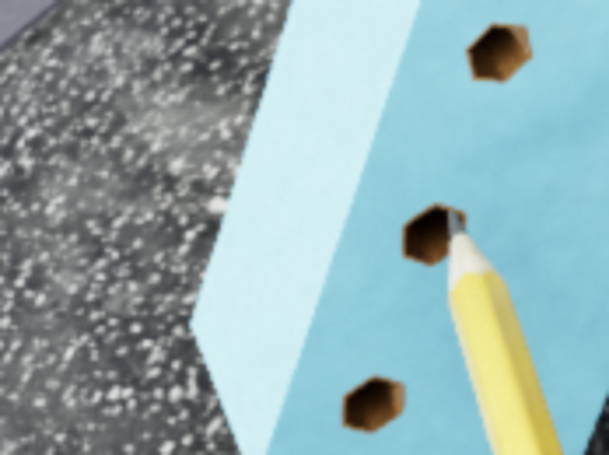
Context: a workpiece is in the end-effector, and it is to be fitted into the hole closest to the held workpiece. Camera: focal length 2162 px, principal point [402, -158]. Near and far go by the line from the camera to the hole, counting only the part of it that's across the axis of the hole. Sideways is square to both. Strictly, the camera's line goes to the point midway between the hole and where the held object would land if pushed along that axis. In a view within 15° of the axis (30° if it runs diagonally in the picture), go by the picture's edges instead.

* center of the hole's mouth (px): [434, 234]
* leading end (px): [451, 211]
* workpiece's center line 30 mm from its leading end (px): [506, 384]
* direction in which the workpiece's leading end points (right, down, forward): [-0.18, -0.50, 0.85]
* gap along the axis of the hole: 0.0065 m
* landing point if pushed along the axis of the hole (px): [433, 181]

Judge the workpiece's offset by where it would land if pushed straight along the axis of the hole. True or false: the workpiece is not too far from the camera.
True

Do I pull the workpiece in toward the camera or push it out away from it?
Push it out away from the camera, 7.6 mm.
